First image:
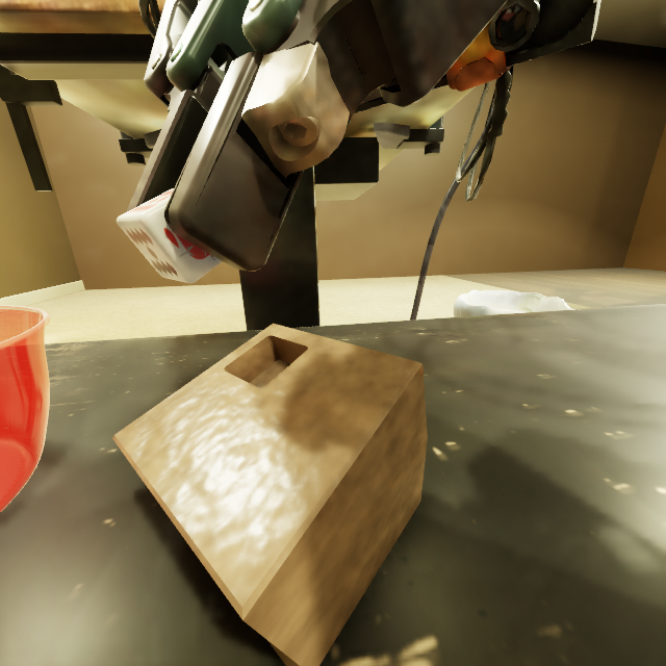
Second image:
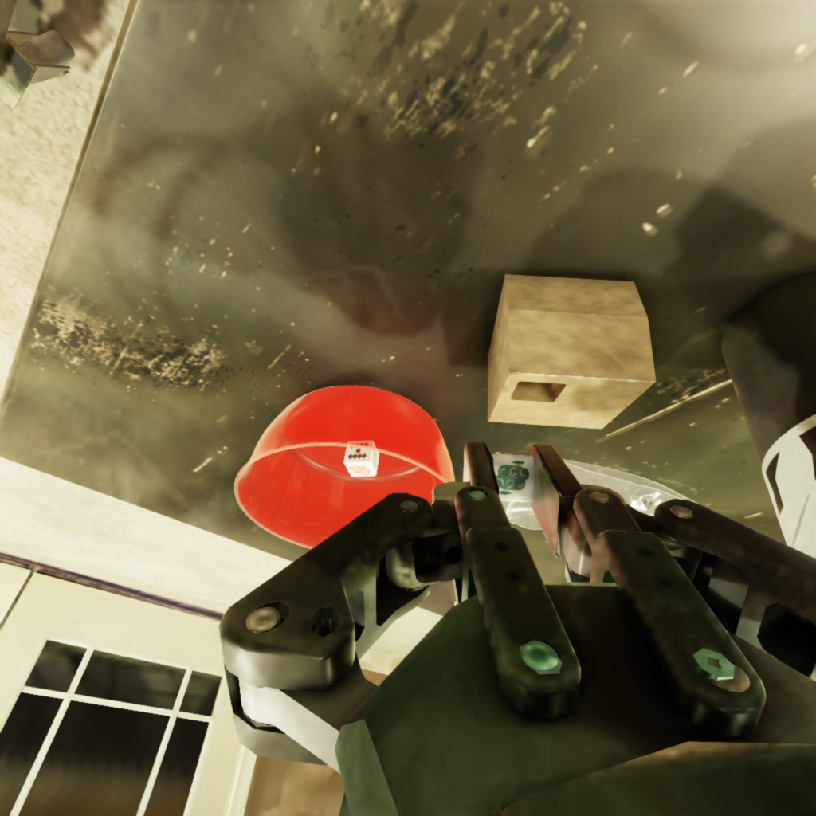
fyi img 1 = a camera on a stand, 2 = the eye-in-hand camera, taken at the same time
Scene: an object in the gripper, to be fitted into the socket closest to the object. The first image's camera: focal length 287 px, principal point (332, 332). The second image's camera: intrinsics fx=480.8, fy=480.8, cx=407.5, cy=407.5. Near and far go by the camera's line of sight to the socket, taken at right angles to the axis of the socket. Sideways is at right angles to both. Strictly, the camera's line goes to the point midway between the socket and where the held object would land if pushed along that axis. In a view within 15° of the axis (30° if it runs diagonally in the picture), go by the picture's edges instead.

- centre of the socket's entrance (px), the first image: (265, 358)
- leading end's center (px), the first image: (202, 263)
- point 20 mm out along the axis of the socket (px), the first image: (237, 291)
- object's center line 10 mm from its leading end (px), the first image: (176, 225)
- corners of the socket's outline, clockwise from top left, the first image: (221, 369), (269, 334), (310, 347), (261, 389)
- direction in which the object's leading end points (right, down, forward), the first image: [0.31, 0.71, 0.64]
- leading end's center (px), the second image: (507, 456)
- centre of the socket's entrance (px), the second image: (537, 392)
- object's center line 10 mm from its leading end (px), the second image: (506, 484)
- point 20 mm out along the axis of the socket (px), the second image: (538, 442)
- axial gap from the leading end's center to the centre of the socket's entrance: 26.3 mm
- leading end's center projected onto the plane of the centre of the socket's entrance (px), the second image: (507, 389)
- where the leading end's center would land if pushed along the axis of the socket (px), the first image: (242, 348)
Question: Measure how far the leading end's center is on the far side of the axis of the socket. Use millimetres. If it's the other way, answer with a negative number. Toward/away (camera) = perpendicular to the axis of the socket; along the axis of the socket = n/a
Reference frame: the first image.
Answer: 10.5
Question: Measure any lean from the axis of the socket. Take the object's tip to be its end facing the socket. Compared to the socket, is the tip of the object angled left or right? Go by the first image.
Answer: Right.
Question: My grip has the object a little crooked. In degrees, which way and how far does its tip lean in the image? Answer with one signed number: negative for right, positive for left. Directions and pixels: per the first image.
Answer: -9°
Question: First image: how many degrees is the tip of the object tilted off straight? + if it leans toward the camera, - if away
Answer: -6°
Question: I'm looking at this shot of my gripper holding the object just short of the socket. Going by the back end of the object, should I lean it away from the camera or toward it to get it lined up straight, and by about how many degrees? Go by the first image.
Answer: Away from the camera, 6°
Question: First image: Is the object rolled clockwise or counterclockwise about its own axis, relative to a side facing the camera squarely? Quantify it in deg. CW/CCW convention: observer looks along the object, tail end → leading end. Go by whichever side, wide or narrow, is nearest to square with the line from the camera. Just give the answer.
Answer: 21° counterclockwise
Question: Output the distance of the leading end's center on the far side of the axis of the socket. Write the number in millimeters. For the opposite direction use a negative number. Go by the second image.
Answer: -2.9
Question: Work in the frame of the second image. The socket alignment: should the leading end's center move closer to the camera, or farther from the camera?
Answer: farther
